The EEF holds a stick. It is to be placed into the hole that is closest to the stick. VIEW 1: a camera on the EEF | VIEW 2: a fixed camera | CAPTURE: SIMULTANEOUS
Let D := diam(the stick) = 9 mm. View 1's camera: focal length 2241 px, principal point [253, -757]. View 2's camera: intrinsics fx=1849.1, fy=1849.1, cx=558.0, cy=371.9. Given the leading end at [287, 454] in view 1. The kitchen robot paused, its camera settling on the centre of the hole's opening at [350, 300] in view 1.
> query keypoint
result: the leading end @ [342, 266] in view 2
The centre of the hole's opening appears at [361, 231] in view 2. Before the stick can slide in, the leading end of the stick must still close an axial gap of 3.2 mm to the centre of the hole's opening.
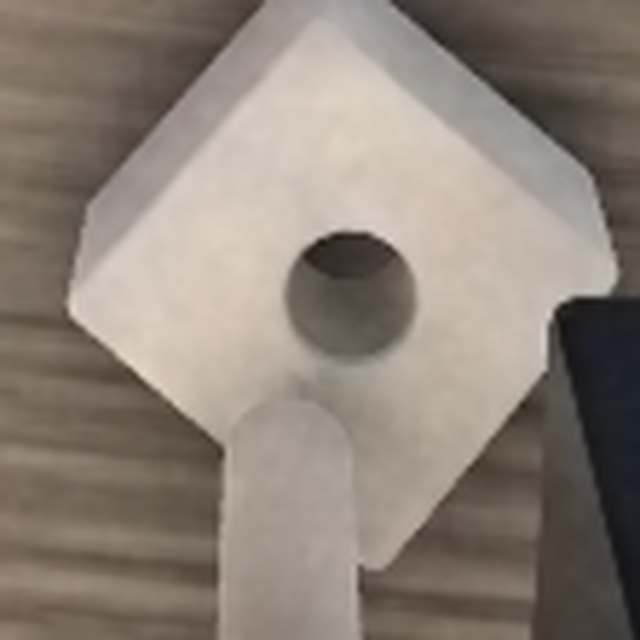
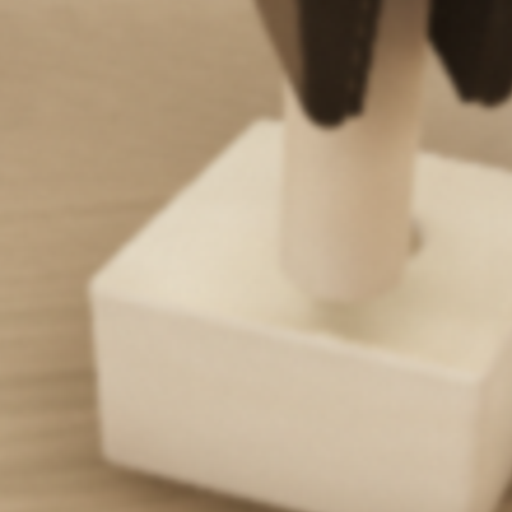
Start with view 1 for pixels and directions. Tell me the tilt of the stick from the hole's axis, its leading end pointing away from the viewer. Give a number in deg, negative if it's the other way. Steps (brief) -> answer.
If it were straight, the stick would be seen about 29° from end-on
It's seen about 34° from end-on
Its tail end leans 34 - 29 = 5° away from the viewer, so its leading end points toward the viewer
Answer: -5

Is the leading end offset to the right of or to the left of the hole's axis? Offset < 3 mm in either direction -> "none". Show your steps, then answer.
Leading end at [287, 454], hole at [350, 300]
Gap along the axis ≈ 3.2 mm
Pushed straight in, it lands at [287, 429]
Its miss has a component of 64.0 px to the left
Scale that way ≈ 13.77 px/mm
Offset = 64.0 / 13.77 = 4.6 mm
Answer: left

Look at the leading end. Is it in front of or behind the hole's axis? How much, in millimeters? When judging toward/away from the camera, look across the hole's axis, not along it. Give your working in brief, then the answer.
View 1: leading end at [287, 454], hole at [350, 300]
View 2: leading end at [342, 266], hole at [361, 231]
Let g be the gap along the axis, d the offset away from view 1's camera, and s the offset to the right in view 1
s ≈ -4.7 mm
In view 1 it looks 9.7 mm out along the axis: 0.44 g + 0.9 d + 0.03 s = 9.7
In view 2 it looks -2.5 mm out along the axis: 0.86 g - 0.48 d + 0.17 s = -2.5
Solving: g = 3.2 mm, d = 9.4 mm
Answer: 9.4 mm behind

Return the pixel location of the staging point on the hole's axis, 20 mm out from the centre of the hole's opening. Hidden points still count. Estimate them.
[356, 452]

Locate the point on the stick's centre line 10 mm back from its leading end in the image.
[288, 550]

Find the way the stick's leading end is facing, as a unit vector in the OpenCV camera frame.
[0.01, -0.10, 0.99]

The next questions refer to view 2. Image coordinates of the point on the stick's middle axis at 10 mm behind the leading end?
[350, 147]

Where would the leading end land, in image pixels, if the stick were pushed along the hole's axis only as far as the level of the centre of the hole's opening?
[342, 305]

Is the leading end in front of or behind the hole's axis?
in front

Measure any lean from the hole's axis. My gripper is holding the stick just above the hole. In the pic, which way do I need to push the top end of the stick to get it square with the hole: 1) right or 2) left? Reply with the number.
2
